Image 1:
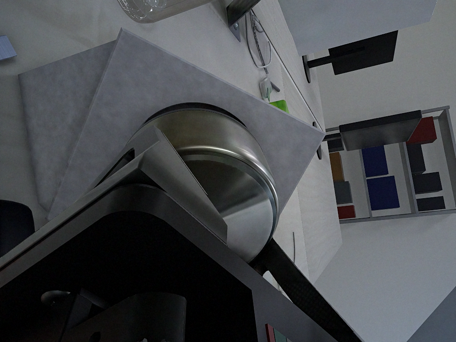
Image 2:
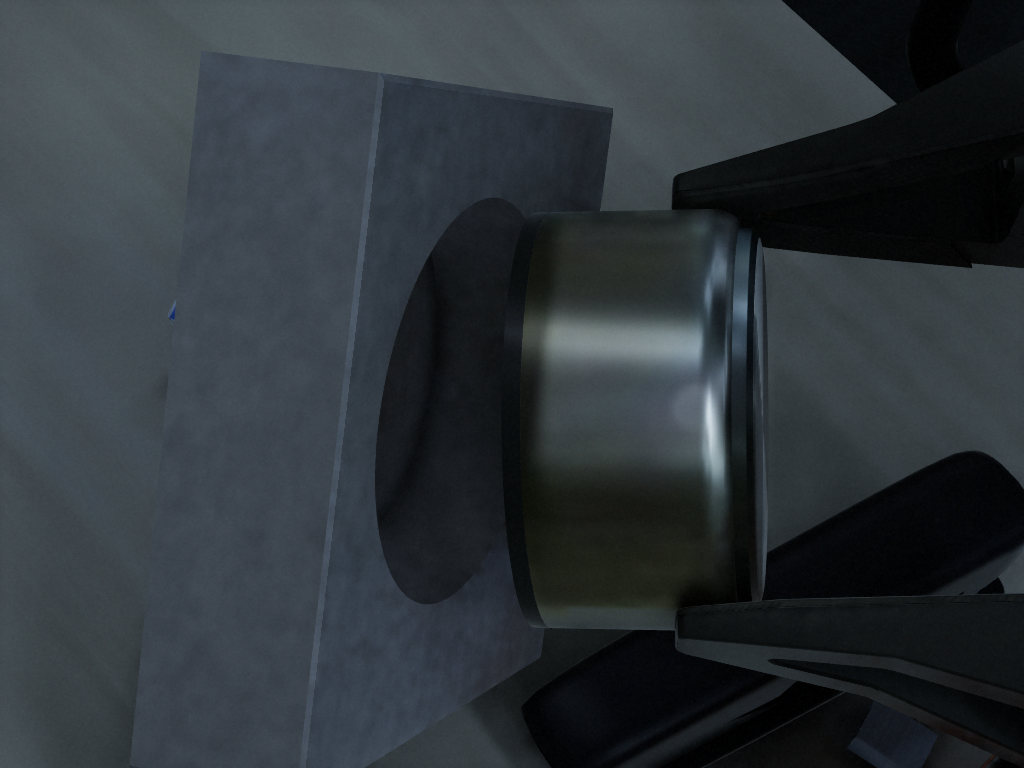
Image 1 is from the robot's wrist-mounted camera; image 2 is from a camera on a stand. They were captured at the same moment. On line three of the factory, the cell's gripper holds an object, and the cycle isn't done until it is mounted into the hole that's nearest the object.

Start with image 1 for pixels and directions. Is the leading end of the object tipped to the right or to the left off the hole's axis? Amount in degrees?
3 degrees left
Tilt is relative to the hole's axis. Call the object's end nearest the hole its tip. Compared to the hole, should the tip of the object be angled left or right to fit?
Right.
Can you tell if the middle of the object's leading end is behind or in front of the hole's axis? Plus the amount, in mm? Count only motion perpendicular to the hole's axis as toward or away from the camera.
1.2 mm in front
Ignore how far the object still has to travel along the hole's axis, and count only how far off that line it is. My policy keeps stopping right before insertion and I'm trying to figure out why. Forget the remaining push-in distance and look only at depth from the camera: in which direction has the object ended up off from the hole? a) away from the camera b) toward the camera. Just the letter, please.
b
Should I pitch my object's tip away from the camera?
Yes.
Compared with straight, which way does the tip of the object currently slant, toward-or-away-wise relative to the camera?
Toward the camera
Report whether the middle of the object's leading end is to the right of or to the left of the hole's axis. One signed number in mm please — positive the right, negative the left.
-0.1
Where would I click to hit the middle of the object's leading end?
(193, 176)
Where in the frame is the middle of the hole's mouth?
(194, 171)
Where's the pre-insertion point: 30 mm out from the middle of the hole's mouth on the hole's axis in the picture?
(193, 190)
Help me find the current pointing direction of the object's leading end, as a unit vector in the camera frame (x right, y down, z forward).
[-0.12, -0.51, 0.85]
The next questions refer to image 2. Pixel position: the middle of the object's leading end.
(537, 419)
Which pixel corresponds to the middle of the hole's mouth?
(468, 402)
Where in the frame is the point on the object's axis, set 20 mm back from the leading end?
(654, 419)
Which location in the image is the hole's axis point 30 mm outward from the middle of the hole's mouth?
(630, 433)
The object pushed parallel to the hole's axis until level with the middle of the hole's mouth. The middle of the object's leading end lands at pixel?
(465, 405)
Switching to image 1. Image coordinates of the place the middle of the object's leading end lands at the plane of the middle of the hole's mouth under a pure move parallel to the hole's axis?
(194, 169)
